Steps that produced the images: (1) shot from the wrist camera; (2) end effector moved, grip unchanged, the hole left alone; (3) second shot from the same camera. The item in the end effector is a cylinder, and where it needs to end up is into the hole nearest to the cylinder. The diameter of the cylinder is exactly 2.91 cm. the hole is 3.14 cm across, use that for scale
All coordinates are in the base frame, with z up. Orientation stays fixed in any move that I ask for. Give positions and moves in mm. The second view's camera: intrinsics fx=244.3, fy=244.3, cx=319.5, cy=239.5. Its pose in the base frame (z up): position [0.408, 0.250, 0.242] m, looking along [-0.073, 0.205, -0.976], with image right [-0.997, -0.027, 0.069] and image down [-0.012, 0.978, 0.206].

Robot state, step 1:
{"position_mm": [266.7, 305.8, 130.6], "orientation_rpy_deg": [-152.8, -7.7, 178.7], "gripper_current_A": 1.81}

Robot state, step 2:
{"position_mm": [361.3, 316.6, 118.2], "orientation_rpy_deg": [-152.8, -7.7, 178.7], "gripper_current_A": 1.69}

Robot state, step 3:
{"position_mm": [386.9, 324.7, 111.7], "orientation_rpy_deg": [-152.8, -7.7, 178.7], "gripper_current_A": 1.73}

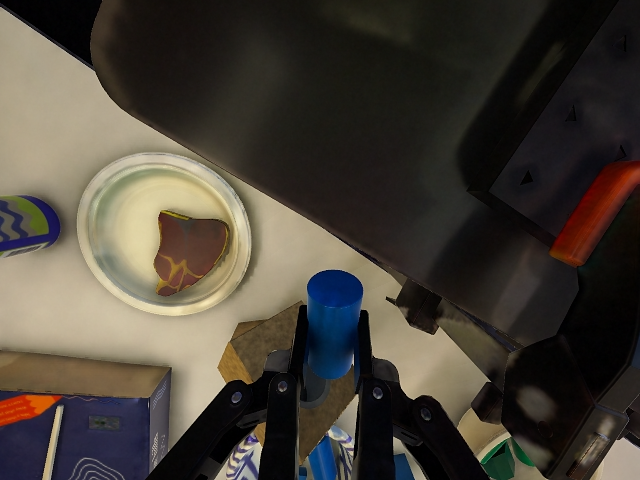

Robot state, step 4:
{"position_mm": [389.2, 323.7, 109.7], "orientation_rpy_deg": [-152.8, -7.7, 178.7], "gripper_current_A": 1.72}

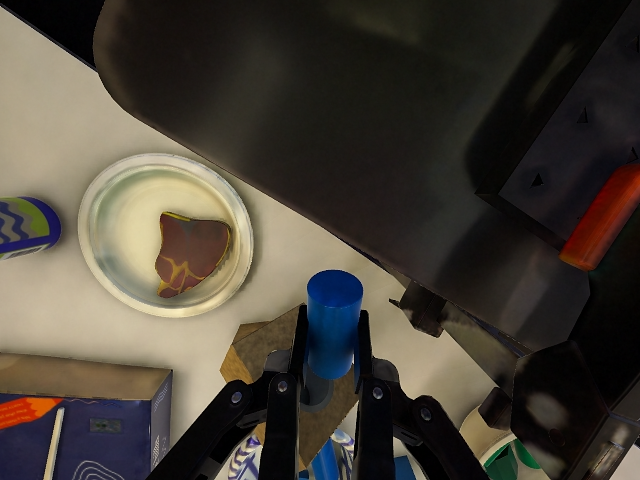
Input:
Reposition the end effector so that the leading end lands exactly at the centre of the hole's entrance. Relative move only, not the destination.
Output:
[12.2, 28.1, -13.1]

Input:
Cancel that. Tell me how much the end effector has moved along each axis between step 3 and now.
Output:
[2.3, -1.0, -2.0]

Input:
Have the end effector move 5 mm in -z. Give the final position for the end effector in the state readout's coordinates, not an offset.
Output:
[389.2, 323.7, 104.7]
